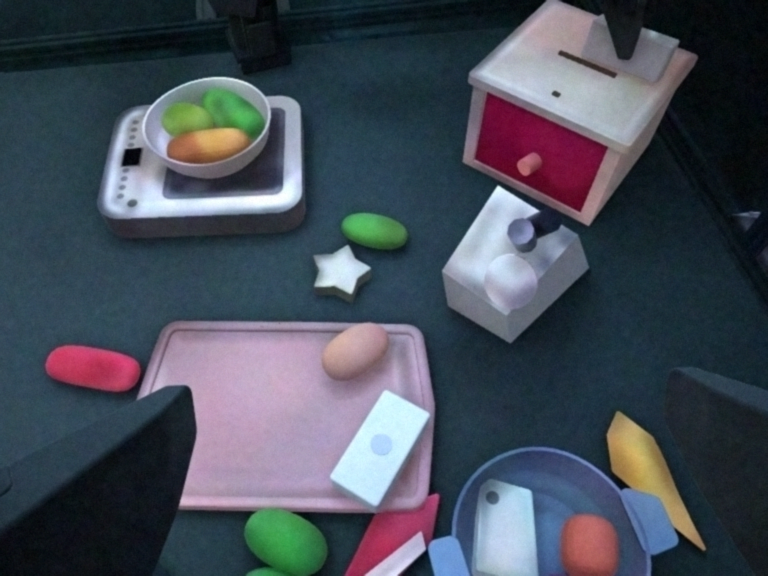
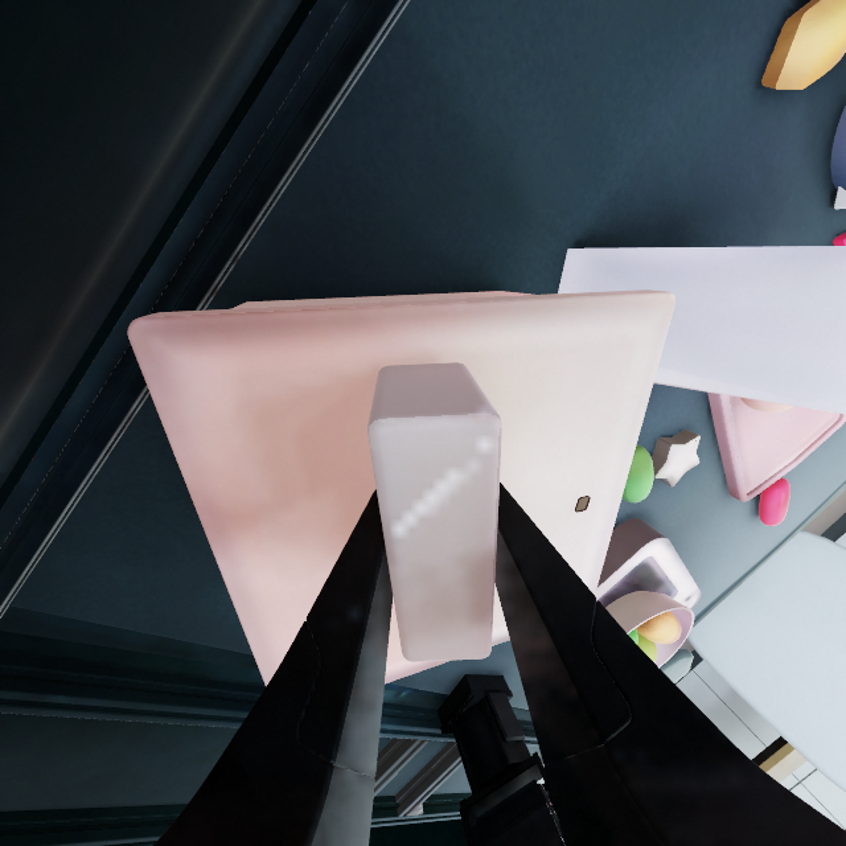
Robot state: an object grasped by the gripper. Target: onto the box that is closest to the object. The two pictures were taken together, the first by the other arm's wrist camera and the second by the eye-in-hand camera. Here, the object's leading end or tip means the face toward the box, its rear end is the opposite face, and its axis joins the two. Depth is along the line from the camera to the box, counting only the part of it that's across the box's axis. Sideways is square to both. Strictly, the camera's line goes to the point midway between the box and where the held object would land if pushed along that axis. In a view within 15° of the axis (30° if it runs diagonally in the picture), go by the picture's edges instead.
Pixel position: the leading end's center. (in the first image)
(621, 65)

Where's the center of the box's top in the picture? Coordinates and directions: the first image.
(585, 64)

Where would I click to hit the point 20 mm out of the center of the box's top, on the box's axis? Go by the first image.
(591, 45)

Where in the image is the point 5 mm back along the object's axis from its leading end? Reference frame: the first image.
(623, 60)

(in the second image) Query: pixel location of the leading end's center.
(429, 477)

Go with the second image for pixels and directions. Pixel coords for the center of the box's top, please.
(460, 530)

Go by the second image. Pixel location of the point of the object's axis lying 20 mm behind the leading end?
(434, 525)

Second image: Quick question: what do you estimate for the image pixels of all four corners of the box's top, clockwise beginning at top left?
(116, 317), (686, 290), (590, 612), (277, 724)

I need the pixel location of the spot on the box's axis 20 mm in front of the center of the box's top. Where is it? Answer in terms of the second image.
(485, 575)

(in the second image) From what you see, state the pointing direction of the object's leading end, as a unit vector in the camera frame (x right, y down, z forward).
[-0.04, -0.44, 0.90]

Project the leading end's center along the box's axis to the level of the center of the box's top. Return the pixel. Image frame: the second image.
(425, 471)

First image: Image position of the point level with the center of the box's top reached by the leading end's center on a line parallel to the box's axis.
(619, 69)

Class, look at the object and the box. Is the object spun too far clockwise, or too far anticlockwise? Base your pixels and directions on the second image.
anticlockwise

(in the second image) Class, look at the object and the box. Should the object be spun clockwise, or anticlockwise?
clockwise

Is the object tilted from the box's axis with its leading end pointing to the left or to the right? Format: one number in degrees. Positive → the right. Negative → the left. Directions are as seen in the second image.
14

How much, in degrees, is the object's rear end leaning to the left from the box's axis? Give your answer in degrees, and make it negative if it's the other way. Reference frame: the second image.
14

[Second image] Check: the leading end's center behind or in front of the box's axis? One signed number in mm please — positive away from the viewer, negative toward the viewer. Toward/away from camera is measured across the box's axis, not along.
-30.7
